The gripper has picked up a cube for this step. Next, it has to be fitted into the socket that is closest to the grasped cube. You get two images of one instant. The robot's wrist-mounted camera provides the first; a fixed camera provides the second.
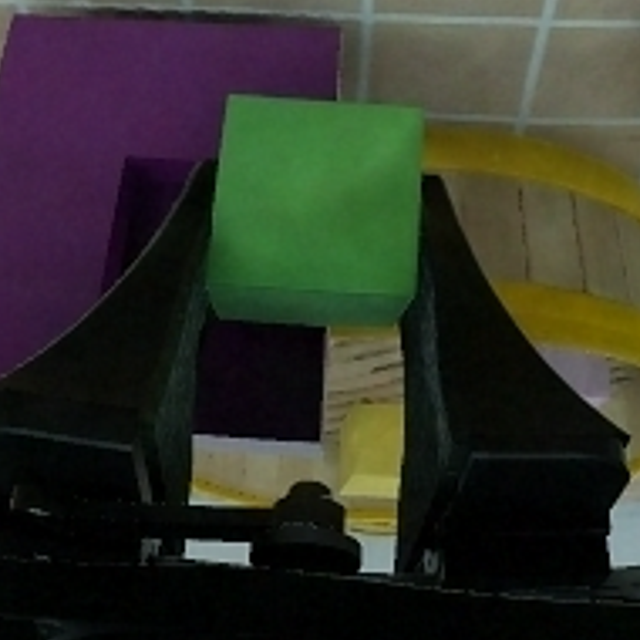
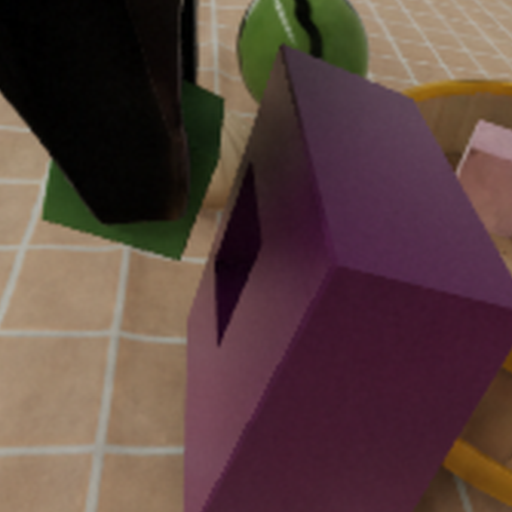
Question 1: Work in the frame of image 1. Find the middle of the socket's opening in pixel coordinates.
(193, 236)
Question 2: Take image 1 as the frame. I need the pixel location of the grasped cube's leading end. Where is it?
(312, 244)
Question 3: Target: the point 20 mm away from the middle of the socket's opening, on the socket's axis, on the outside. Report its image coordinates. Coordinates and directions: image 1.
(178, 203)
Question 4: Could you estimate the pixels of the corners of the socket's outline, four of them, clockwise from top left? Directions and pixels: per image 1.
(121, 155), (286, 165), (274, 323), (97, 308)
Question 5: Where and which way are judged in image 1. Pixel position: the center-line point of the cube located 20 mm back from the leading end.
(317, 215)
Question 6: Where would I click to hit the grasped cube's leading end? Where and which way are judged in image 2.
(203, 179)
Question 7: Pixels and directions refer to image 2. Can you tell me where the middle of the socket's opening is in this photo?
(234, 253)
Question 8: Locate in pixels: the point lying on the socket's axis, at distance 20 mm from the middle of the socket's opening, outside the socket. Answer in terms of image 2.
(151, 233)
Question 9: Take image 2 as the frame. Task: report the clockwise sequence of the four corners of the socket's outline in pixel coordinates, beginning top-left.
(251, 154), (262, 244), (217, 354), (214, 260)
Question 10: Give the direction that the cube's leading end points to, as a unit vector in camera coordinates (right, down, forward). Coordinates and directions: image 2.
[0.87, 0.25, 0.42]
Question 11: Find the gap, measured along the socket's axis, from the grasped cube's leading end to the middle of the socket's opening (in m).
0.0084
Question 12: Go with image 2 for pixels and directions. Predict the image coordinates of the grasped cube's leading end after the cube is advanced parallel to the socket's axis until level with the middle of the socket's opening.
(233, 188)
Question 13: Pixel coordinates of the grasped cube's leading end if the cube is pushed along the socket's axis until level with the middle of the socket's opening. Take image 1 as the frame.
(313, 256)
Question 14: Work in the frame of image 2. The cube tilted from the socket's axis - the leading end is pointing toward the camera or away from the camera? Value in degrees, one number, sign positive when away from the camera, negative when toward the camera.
-2
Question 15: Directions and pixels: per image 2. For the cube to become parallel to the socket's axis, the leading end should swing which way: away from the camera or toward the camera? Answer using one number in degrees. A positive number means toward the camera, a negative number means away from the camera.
-2
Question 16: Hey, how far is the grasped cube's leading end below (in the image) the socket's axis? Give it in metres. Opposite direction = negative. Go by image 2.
-0.0165
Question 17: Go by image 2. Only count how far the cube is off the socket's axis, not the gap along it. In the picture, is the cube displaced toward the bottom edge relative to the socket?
No
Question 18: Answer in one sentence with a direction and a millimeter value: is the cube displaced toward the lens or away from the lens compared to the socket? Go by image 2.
It is displaced 19.8 mm away from the lens.
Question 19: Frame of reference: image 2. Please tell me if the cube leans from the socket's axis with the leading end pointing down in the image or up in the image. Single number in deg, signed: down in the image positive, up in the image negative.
+5
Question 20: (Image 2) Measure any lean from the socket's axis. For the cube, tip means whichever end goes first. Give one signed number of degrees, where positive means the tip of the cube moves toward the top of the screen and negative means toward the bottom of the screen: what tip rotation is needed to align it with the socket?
5
